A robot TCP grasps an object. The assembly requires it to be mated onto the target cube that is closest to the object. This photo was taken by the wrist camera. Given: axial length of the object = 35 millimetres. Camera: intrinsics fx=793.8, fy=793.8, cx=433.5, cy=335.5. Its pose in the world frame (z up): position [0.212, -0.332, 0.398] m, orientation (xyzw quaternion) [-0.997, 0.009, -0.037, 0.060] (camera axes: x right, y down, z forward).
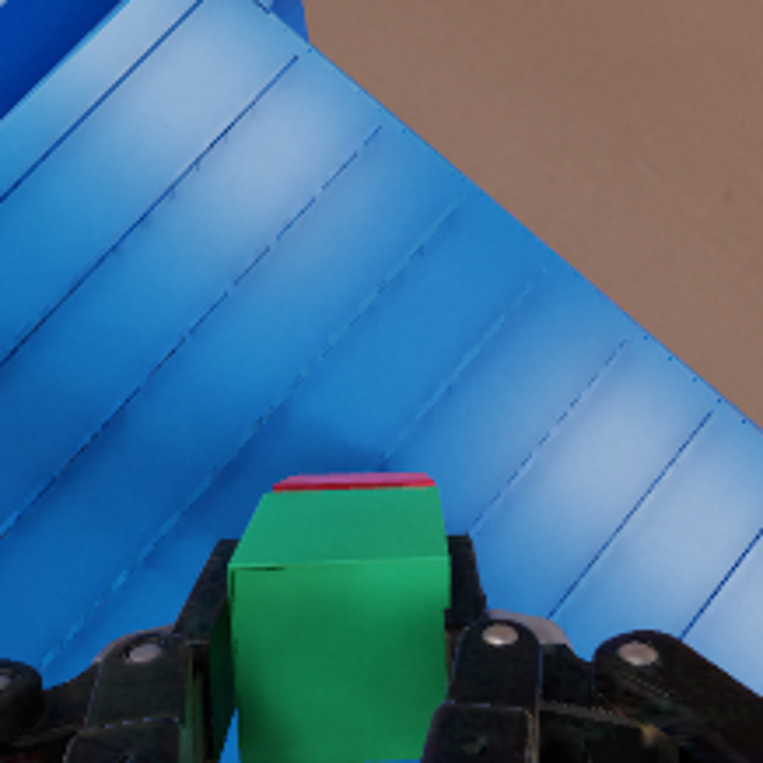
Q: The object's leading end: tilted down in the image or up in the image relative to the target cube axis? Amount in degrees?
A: up, 15°

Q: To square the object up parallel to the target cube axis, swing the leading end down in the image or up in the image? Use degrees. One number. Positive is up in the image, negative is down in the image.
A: -15

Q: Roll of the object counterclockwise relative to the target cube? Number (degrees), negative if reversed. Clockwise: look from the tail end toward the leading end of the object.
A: 1

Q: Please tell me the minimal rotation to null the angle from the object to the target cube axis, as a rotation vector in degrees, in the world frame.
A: [-15, 2, 0]

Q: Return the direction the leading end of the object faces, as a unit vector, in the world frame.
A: [0.03, 0.26, -0.97]

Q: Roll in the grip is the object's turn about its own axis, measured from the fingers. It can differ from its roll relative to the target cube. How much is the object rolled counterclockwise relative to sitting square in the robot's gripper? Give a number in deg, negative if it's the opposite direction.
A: -1

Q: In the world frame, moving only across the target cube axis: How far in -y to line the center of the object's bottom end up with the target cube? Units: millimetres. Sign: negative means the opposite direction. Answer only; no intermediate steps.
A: 0.1

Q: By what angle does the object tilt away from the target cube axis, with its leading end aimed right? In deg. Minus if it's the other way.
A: 1
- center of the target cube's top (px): (355, 566)
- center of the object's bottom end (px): (354, 571)
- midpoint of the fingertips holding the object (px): (354, 588)
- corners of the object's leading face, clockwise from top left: (264, 491), (438, 485), (442, 647), (272, 654)
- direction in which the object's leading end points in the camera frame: [-0.04, -0.14, 0.99]
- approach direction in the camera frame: [-0.07, 0.12, 0.99]
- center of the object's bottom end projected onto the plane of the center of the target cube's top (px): (355, 565)
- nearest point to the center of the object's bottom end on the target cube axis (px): (354, 571)
